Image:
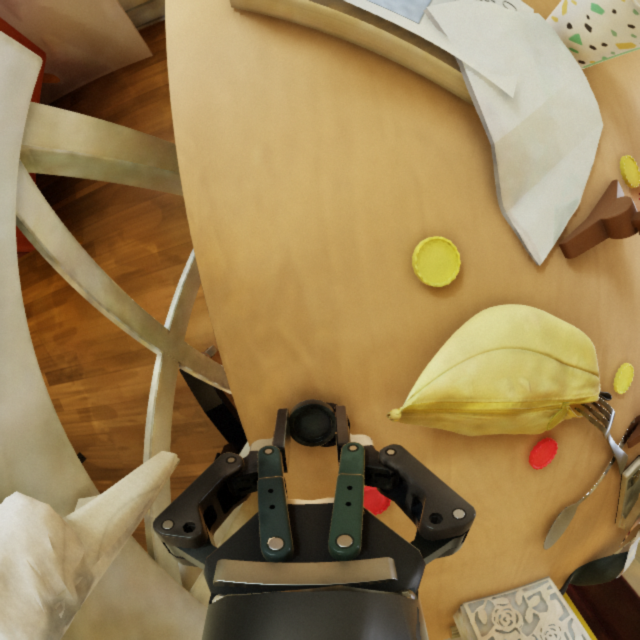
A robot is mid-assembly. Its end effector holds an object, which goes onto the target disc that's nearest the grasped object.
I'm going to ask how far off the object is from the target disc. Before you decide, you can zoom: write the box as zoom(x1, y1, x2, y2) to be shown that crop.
zoom(260, 350, 390, 480)
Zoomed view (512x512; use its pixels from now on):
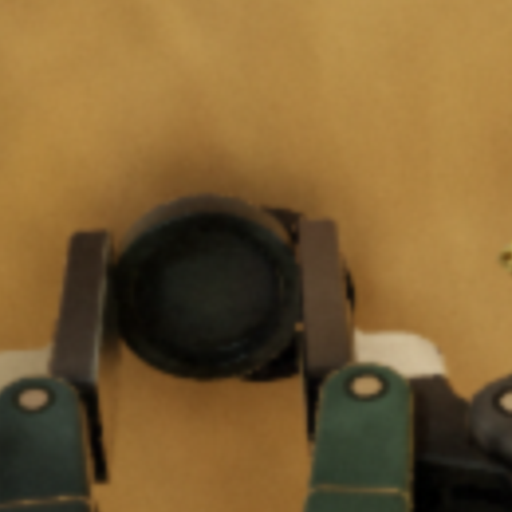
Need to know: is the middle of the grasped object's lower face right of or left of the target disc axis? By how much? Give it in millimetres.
Left, 9 mm
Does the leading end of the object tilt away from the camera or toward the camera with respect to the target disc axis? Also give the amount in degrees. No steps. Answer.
0°
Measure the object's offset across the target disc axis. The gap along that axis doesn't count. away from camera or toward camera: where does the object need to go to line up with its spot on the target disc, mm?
away from camera, 8 mm
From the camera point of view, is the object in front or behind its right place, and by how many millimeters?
In front, 8 mm
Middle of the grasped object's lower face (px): (206, 278)
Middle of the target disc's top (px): (262, 307)
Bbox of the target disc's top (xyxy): [169, 225, 355, 383]
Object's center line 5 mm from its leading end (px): (207, 293)
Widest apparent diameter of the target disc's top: 186 px
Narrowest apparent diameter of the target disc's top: 157 px
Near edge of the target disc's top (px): (257, 224)
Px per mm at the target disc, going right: 5.9
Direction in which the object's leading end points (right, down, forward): [-0.05, -0.19, 0.98]
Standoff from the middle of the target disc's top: 3 mm
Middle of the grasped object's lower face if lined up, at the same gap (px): (263, 316)
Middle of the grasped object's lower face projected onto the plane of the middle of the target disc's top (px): (205, 269)
